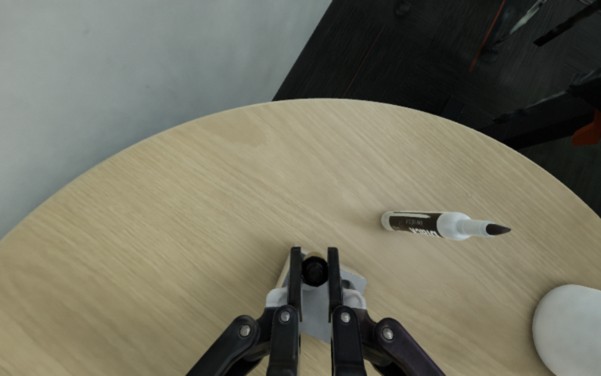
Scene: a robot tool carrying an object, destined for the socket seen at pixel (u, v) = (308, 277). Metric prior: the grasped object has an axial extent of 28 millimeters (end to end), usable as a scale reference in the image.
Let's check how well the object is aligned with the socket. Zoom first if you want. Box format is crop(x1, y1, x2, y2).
crop(260, 200, 370, 310)
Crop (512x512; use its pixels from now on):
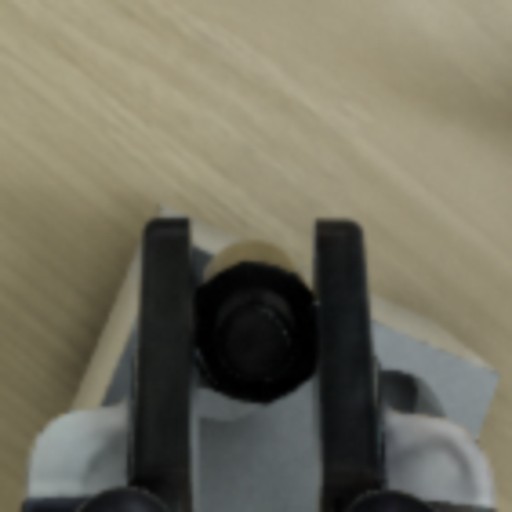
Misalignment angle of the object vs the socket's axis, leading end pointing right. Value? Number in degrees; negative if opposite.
7
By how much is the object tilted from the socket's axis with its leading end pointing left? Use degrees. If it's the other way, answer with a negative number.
-7
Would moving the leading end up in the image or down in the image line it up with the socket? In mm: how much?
down, 13 mm
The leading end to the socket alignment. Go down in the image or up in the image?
down
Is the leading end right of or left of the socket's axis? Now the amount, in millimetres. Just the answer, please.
right, 3 mm
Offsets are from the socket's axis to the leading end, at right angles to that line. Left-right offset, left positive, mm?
-3 mm
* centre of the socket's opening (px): (223, 359)
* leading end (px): (253, 294)
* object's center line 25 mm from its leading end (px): (255, 338)
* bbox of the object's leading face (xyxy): [199, 239, 306, 349]
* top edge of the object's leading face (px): (252, 239)
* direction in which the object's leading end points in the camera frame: [0.04, 0.09, 0.99]
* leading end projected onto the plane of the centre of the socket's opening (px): (240, 275)
